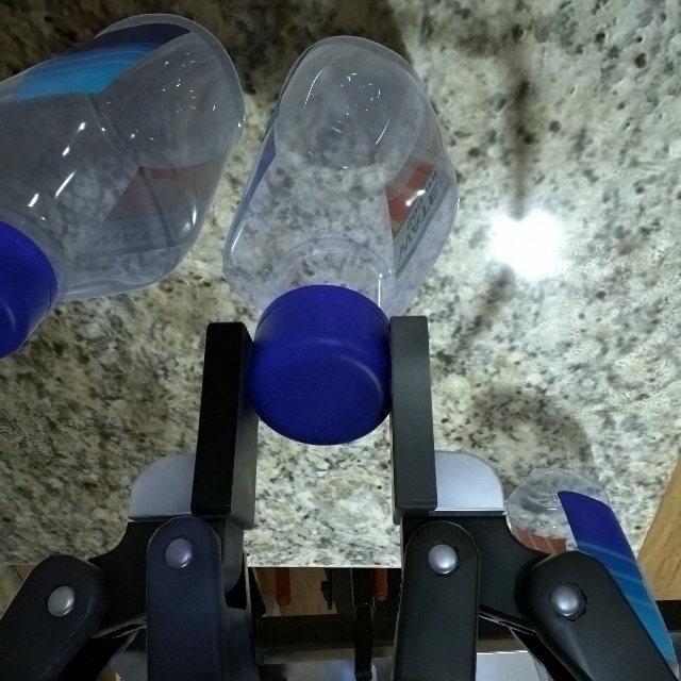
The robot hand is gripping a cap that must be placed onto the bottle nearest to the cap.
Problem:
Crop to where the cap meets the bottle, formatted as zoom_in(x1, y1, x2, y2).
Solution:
zoom_in(200, 220, 400, 420)
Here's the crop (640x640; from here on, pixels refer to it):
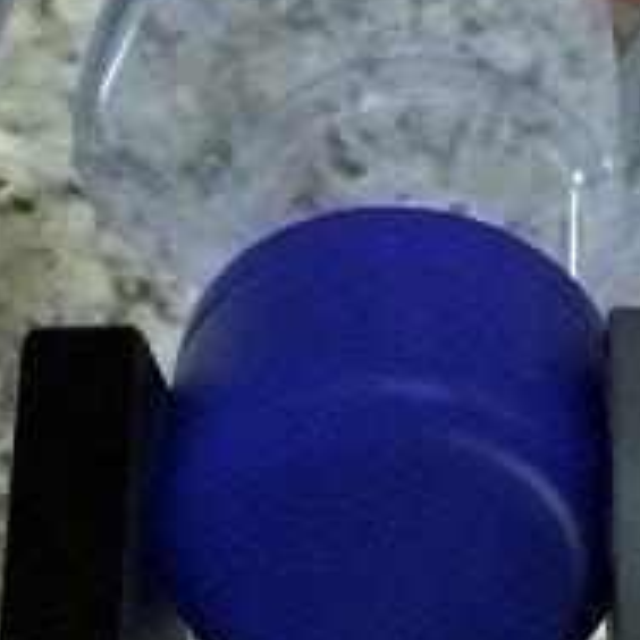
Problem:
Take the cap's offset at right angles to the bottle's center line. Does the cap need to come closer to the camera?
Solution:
No.
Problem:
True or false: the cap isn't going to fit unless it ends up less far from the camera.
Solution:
False
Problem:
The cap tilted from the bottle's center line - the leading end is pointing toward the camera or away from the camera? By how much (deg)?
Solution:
Toward, 0.7°
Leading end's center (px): (399, 392)
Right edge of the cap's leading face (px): (623, 412)
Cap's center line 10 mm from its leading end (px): (391, 487)
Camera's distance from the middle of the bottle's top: 14.1 cm
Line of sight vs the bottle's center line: 36.6°
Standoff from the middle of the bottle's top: 7.9 mm
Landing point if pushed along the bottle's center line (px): (406, 325)
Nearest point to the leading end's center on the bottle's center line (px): (405, 418)
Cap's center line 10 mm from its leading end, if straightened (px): (389, 486)
